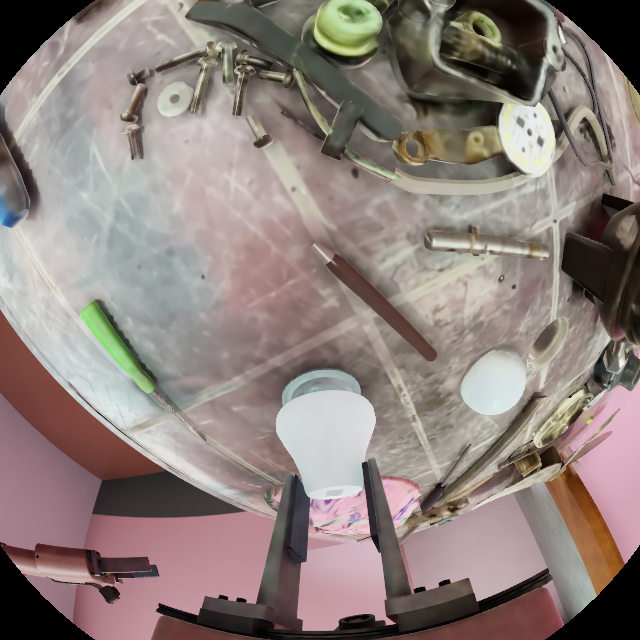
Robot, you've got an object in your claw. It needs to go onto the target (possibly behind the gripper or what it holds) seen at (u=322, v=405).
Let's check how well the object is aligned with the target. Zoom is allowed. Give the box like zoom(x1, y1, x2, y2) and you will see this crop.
zoom(220, 330, 410, 520)
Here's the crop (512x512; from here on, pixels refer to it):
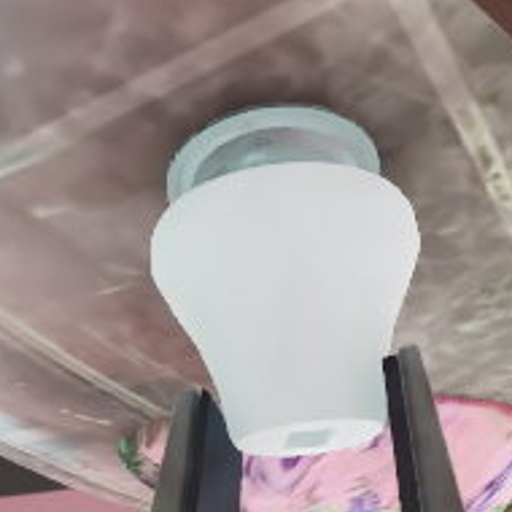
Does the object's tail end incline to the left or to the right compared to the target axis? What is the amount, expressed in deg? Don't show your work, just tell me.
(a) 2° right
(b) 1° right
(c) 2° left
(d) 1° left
c
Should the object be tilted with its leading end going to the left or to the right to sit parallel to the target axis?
left
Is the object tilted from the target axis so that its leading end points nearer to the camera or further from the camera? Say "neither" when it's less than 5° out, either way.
nearer
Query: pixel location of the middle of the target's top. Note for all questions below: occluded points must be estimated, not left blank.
[277, 202]
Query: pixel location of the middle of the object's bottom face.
[283, 236]
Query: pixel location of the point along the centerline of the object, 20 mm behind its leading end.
[293, 317]
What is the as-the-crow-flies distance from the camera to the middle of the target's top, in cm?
17.0 cm
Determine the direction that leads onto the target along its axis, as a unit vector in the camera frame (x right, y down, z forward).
[-0.12, -0.52, 0.84]
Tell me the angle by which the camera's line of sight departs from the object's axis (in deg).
60°
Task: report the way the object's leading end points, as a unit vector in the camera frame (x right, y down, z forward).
[-0.10, -0.63, 0.77]
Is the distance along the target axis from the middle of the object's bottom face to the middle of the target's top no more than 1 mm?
no
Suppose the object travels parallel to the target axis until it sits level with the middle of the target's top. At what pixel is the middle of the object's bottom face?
[277, 203]
